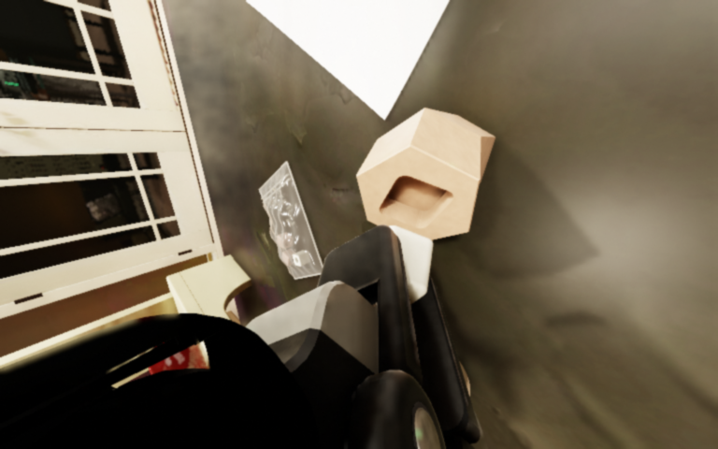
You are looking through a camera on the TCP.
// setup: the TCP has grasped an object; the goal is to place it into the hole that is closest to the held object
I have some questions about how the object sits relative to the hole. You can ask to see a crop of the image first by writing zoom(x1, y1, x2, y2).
zoom(350, 130, 500, 280)
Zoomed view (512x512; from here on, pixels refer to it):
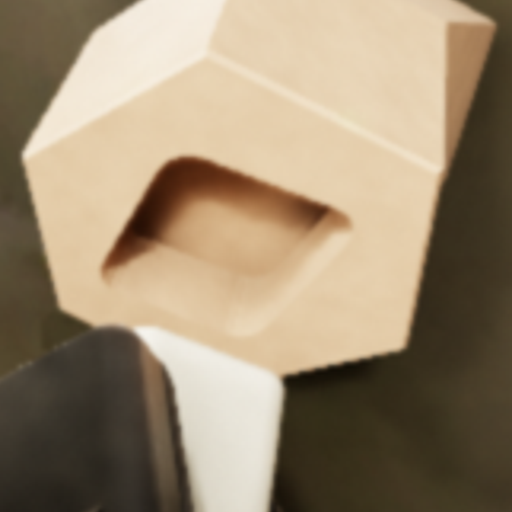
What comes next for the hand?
Swing the object's tail end 6 deg farther from the camera, pivoting on its leading end. Then slide it straight in.
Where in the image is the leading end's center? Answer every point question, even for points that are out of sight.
(170, 399)
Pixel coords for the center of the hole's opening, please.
(214, 254)
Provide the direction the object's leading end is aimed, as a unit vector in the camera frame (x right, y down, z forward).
[0.32, -0.66, 0.68]
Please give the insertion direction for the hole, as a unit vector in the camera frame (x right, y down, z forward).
[0.34, -0.72, 0.61]
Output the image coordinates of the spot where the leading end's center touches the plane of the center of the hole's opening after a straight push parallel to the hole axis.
(213, 254)
